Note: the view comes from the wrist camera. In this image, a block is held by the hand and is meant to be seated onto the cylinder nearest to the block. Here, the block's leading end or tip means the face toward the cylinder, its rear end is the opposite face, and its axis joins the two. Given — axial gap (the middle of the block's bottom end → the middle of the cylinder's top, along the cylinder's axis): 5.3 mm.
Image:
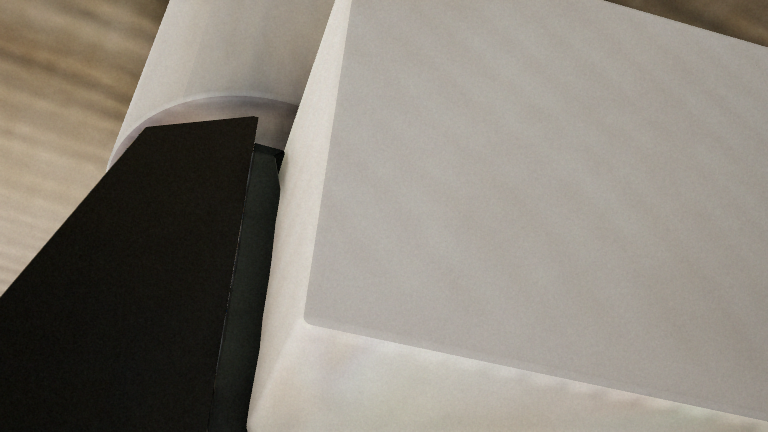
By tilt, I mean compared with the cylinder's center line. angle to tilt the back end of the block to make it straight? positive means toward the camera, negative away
+9°
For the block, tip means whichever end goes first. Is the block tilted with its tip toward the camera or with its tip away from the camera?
It's tilted 9° with its tip toward the camera.
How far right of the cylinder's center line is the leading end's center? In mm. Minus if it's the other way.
16.3
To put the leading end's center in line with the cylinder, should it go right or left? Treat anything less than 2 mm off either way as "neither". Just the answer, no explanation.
left
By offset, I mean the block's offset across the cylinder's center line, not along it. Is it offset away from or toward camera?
Toward
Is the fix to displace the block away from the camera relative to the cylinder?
Yes
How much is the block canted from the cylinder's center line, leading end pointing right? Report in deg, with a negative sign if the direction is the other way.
2
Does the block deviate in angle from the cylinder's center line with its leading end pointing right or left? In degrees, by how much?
2° right
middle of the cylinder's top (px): (253, 216)
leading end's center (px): (425, 242)
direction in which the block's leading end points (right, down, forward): [0.08, -0.79, 0.60]
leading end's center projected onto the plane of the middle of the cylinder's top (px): (425, 202)
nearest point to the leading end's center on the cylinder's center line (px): (246, 255)
